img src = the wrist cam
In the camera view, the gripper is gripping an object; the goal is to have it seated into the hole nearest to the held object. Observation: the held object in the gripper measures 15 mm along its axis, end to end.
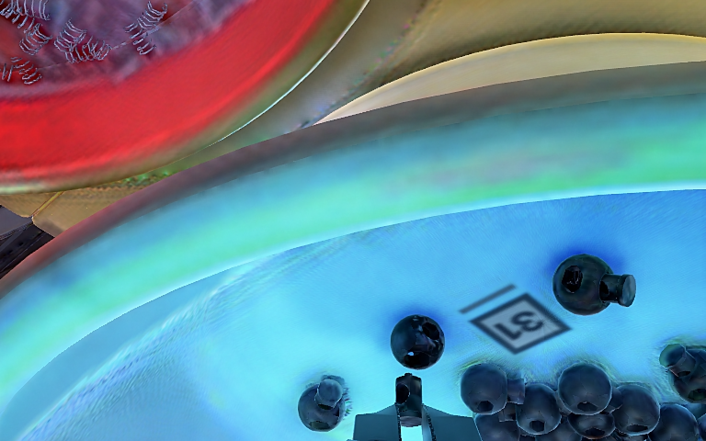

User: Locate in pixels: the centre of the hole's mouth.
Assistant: [417, 359]

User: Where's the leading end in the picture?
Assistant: [408, 374]

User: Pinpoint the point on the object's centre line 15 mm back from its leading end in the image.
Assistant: [409, 420]

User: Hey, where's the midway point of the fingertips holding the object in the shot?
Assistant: [408, 409]

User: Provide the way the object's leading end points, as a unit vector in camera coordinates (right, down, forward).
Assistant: [0.03, -0.81, 0.58]

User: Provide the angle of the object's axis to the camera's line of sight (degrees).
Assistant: 66°

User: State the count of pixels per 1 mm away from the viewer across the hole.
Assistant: 1.8

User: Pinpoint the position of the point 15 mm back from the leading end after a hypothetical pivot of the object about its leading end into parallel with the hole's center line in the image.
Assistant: [407, 417]

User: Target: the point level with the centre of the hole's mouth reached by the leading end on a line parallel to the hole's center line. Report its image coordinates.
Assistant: [408, 354]

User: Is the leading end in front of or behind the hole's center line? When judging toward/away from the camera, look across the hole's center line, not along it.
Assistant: In front

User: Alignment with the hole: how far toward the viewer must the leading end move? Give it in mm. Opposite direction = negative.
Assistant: -3.1

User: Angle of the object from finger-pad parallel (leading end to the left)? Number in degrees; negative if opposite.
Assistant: 0

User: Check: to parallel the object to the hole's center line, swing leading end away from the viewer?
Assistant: Yes

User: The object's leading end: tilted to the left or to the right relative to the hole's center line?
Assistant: Left

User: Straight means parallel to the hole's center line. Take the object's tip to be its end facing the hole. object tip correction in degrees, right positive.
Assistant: 2
